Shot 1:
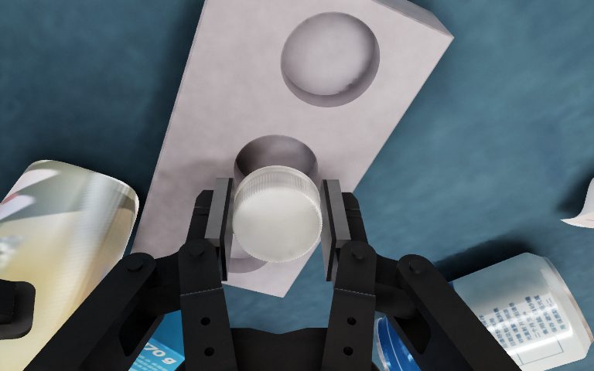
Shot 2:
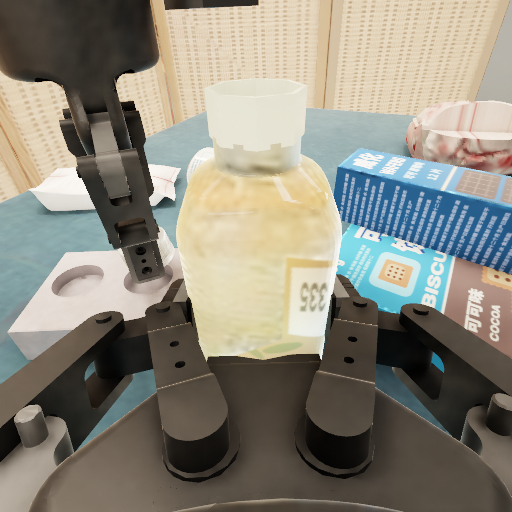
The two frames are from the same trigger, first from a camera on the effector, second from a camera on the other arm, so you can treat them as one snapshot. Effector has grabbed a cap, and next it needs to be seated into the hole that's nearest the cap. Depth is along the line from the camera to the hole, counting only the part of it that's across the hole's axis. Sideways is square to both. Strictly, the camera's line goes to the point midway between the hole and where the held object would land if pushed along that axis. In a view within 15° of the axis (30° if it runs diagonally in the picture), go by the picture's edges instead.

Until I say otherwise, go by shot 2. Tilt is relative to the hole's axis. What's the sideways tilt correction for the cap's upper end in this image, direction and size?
Right, 11.2°
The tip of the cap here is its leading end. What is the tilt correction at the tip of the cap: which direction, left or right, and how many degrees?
Left, 11.2°
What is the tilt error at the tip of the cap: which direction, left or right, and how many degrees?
Right, 11.2°
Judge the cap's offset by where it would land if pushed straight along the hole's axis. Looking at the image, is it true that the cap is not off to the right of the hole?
No
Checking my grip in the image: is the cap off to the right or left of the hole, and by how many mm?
Right, 6 mm
